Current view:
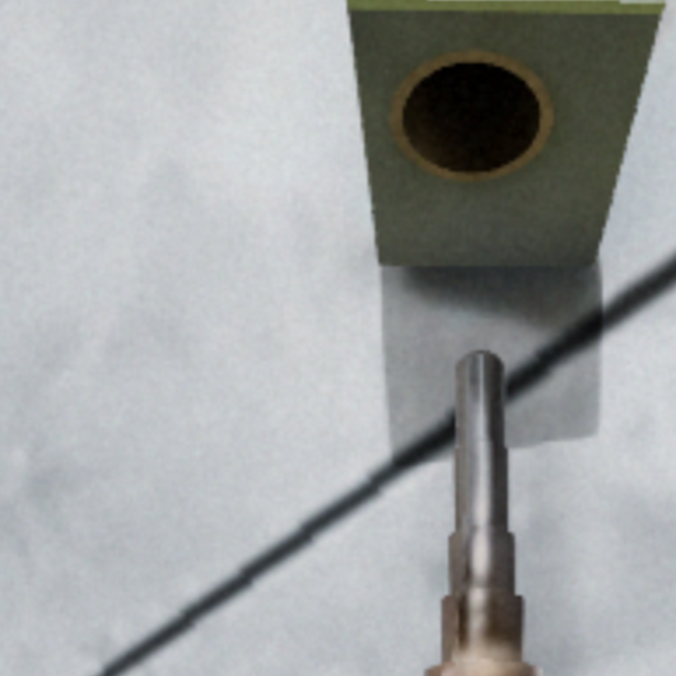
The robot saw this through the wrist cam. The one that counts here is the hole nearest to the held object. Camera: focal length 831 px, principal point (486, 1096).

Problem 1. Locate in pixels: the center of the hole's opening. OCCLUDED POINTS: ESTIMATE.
(471, 121)

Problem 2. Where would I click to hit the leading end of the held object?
(480, 361)

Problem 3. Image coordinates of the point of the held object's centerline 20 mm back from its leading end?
(482, 559)

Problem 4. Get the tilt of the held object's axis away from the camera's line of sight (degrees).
66

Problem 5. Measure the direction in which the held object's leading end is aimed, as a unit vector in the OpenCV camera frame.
[-0.01, -0.96, -0.30]

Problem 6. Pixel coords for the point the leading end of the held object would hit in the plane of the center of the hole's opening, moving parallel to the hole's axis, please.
(476, 170)

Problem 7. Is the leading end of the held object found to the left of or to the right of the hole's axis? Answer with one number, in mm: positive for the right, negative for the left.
0.5

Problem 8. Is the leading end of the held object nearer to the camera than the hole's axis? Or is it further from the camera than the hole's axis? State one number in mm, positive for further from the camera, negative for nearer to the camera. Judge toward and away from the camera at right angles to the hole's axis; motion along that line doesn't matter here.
6.7
